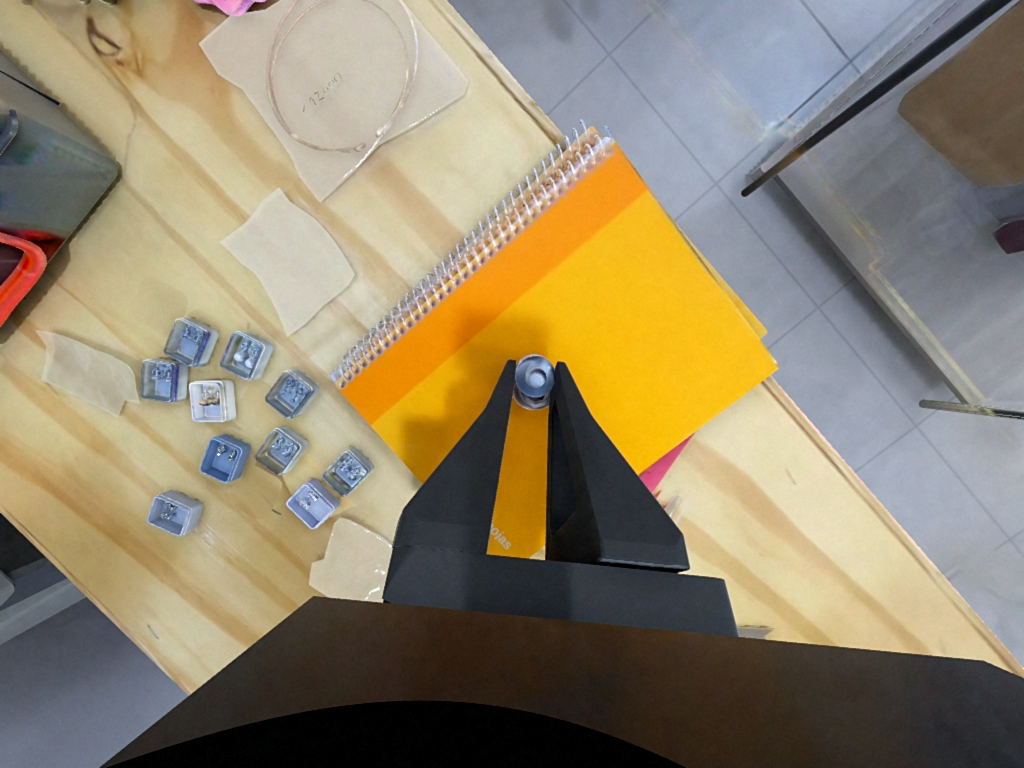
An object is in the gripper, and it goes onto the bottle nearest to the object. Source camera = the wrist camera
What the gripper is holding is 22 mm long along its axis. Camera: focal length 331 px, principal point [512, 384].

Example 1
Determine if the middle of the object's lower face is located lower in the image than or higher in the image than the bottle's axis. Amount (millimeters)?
higher, 7.6 mm

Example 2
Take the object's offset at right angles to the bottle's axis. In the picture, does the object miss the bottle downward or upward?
It misses upward in the picture.

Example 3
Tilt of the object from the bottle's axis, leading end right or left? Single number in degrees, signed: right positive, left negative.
-2

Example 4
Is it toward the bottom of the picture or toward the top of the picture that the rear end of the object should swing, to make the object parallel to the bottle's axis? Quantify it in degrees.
down, 1°

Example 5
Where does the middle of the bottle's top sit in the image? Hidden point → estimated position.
[536, 392]

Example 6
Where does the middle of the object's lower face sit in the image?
[534, 375]

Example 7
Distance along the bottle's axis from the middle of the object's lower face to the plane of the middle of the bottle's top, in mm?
Hard to tell when looking along the axis: probably 0 to 5 mm. A side view would help.
